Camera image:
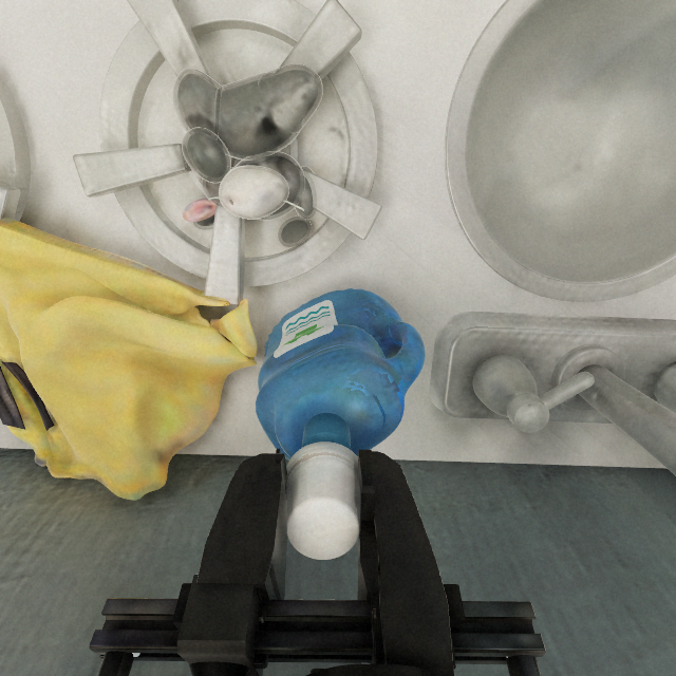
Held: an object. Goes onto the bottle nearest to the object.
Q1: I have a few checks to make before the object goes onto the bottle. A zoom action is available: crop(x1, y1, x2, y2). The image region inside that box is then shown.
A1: crop(250, 390, 430, 570)
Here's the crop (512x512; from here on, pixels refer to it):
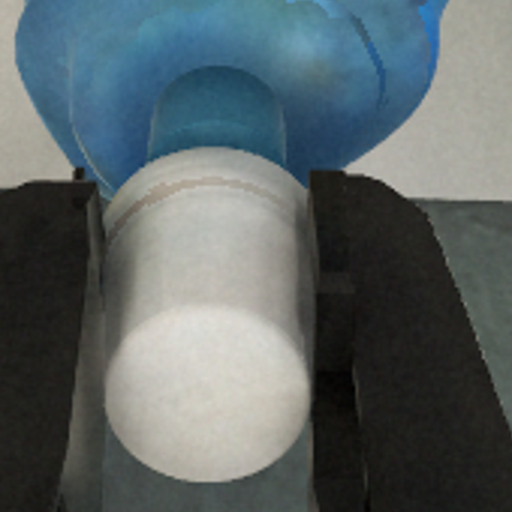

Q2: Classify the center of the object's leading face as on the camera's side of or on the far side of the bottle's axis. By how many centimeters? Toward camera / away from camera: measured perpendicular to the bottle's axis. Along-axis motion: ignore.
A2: Far side, 0.71 cm

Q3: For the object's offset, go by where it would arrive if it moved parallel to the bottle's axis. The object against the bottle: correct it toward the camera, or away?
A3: toward the camera

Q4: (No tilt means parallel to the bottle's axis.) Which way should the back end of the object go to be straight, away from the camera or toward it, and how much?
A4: Away from the camera, 4 degrees.

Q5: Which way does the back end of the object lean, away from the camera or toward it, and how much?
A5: Toward the camera, 4 degrees.
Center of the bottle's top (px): (215, 184)
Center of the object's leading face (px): (212, 248)
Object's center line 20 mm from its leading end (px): (208, 369)
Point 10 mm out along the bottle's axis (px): (213, 241)
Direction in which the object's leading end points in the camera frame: [-0.01, -0.25, 0.97]
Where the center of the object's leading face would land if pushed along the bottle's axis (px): (213, 239)
